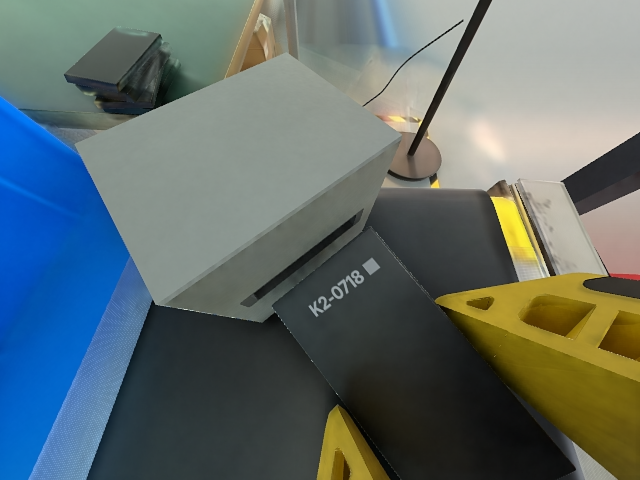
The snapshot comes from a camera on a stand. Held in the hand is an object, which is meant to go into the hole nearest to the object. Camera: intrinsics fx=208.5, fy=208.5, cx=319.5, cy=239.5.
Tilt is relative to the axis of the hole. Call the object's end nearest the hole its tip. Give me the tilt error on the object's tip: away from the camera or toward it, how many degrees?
Toward the camera, 12°

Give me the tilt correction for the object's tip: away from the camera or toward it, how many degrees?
Away from the camera, 12°

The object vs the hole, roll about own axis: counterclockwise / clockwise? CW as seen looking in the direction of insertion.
counterclockwise

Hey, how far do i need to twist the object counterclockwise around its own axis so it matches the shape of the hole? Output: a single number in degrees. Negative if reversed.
-24

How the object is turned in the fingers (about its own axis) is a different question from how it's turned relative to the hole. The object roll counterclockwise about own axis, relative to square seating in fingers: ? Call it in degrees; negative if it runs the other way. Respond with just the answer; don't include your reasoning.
24

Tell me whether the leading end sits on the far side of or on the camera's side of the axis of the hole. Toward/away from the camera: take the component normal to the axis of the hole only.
camera's side

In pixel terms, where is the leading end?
(319, 266)

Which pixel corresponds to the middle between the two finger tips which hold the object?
(389, 355)

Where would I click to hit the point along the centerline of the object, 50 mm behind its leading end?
(415, 386)

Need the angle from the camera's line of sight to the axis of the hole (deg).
73°

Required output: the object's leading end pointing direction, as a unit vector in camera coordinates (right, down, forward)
[-0.63, -0.77, 0.10]

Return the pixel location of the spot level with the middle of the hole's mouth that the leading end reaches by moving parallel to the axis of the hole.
(308, 253)

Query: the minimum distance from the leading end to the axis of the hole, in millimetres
2.6 mm
